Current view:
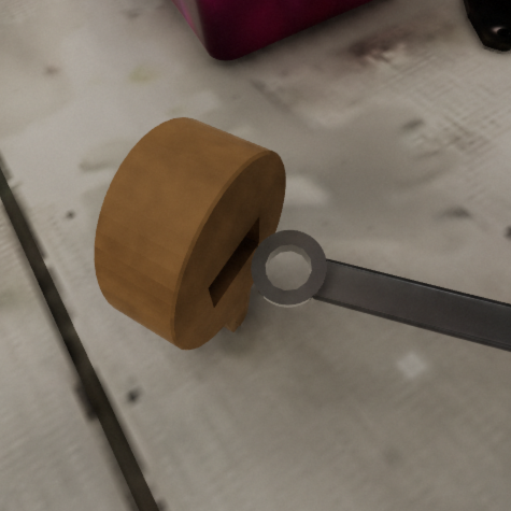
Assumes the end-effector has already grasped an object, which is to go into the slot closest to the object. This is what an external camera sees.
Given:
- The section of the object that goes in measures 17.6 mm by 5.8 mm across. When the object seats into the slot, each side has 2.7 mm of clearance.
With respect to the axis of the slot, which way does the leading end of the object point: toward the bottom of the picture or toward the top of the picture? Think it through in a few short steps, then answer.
Leading end at [253, 261]
50 mm back along its center line: [468, 313]
If it were straight, that would be at [455, 363]
The difference has a component of 53.3 px toward the top of the picture
At about 4.85 px/mm, that's 53.3 / 4.85 = 11.0 mm
Its rear end leans asin(11.0 / 50) = 13° that way, so its leading end points toward the bottom of the picture
Final answer: Down
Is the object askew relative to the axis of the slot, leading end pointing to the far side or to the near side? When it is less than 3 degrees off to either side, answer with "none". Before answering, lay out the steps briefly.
If it were straight, the object would be seen about 74° from end-on
It's seen about 81° from end-on
Its rear end leans 81 - 74 = 7° to the far side, so its leading end points to the near side
Final answer: Near side
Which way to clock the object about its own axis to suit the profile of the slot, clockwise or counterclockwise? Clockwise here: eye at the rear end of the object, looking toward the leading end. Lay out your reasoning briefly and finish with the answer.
Across its leading end, its midline runs from [248, 280] to [258, 242]
Matched to the slot, that would run from [247, 278] to [259, 245]
So it's rolled about 19° counterclockwise
Final answer: Clockwise
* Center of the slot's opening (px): [236, 263]
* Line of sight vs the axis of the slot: 71 degrees
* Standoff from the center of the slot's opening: 4.1 mm
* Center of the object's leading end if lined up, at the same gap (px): [249, 270]
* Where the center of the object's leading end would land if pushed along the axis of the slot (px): [239, 254]
